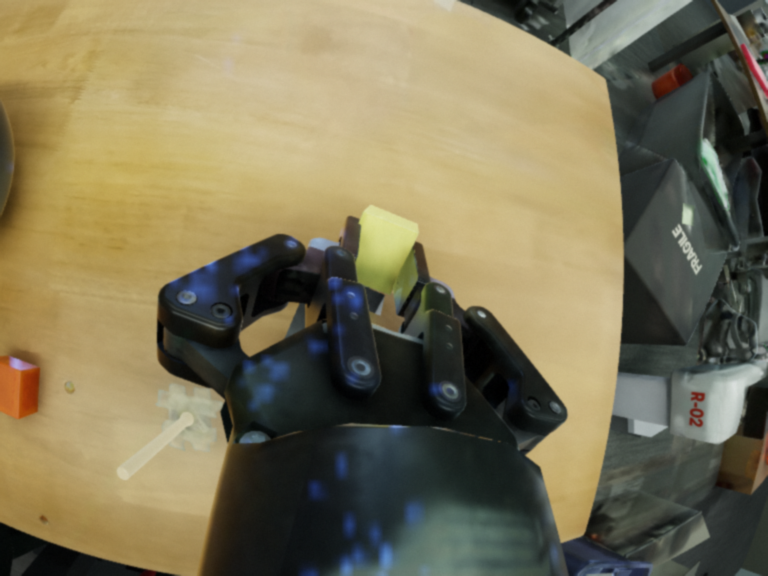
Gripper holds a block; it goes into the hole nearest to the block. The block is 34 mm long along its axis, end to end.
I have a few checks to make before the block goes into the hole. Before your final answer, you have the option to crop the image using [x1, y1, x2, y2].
[260, 190, 430, 360]
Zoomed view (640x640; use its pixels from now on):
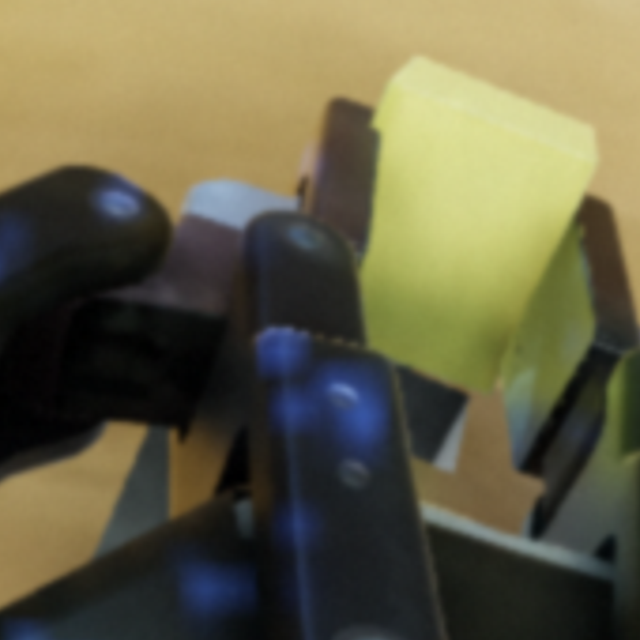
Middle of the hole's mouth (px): [368, 391]
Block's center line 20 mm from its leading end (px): [460, 198]
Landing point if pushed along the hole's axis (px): [369, 396]
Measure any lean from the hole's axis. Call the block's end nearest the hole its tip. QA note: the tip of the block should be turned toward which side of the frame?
Left
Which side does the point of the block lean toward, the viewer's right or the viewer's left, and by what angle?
The viewer's right, 4°
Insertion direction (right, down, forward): [-0.45, 0.83, 0.33]
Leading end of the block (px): [403, 330]
